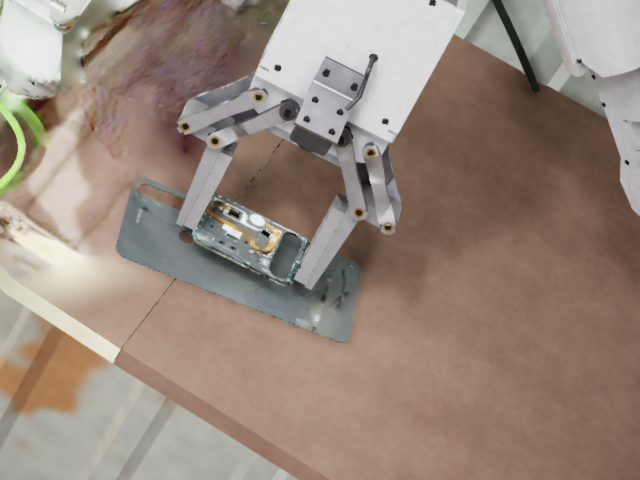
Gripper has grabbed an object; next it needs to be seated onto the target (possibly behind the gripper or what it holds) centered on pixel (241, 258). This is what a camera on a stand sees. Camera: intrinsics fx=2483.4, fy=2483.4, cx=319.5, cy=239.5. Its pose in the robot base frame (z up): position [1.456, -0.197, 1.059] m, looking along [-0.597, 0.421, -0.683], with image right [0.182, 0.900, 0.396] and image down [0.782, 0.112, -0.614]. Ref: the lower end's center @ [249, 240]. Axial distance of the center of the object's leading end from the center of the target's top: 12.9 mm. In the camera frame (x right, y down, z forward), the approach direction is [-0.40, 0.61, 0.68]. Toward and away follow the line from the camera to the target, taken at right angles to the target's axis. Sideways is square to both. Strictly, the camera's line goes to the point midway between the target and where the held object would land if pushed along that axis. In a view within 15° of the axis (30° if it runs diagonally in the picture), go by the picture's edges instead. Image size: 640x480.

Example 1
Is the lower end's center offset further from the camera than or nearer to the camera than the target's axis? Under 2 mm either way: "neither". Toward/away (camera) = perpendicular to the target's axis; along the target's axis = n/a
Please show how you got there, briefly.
Lower end at [249, 240], target at [241, 258]
Gap along the axis ≈ 12.9 mm
Pushed straight on, it lands at [241, 253]
Its miss has a component of 4.8 px further from the camera
Scale that way ≈ 1.14 px/mm
Offset = 4.8 / 1.14 = 4.2 mm
So: Further
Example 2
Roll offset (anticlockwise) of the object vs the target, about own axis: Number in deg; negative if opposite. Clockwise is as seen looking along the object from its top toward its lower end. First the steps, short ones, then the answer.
Across its lower end, its midline runs from [199, 215] to [300, 265]
Matched to the target, that would run from [197, 220] to [301, 260]
So it's rolled about 8° clockwise
So: -8
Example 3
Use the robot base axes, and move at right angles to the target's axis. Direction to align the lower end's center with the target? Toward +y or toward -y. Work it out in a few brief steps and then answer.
Move to the right ≈ 1.4 mm, along [0.55, 0.84, 0.00]
Move further from the camera ≈ -4.2 mm, along [-0.84, 0.55, 0.00]
y: 1.4 × 0.84 + -4.2 × 0.55 = -1.1 mm
So: -y
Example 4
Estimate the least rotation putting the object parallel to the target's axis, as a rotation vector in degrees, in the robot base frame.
[0, 2, 0]
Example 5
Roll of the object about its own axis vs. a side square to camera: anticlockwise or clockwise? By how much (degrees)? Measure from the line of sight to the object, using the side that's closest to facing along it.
5° anticlockwise
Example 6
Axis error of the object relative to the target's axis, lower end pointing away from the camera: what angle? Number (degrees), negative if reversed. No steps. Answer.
-1
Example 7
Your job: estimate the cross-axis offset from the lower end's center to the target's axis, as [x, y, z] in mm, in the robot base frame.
[4.3, -1.2, 0.0]
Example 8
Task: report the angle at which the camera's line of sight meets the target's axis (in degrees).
46
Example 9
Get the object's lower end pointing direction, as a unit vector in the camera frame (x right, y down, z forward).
[-0.39, 0.64, 0.67]
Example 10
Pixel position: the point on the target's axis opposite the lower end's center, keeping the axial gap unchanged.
[249, 245]
